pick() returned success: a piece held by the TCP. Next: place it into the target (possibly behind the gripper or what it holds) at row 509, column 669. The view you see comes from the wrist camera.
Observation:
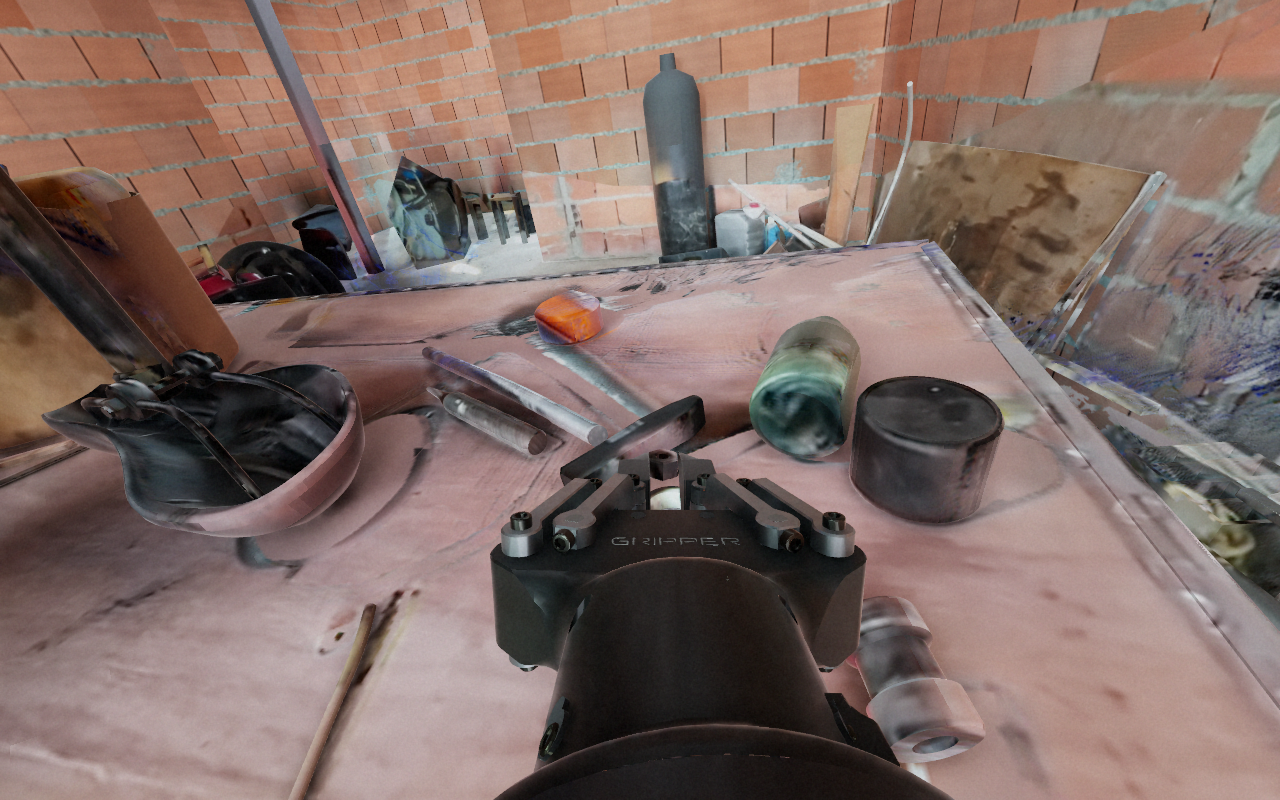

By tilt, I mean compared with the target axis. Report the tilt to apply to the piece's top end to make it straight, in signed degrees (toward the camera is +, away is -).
+11.1°
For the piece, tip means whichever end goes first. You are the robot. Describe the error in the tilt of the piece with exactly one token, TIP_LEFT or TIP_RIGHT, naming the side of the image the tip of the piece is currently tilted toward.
TIP_LEFT
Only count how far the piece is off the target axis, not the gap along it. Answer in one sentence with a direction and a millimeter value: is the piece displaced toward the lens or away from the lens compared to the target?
It is displaced 5 mm toward the lens.
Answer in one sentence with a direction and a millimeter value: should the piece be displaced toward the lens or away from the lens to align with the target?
It should be displaced 5 mm away from the lens.
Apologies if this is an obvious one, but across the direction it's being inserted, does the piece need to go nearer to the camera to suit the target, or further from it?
further
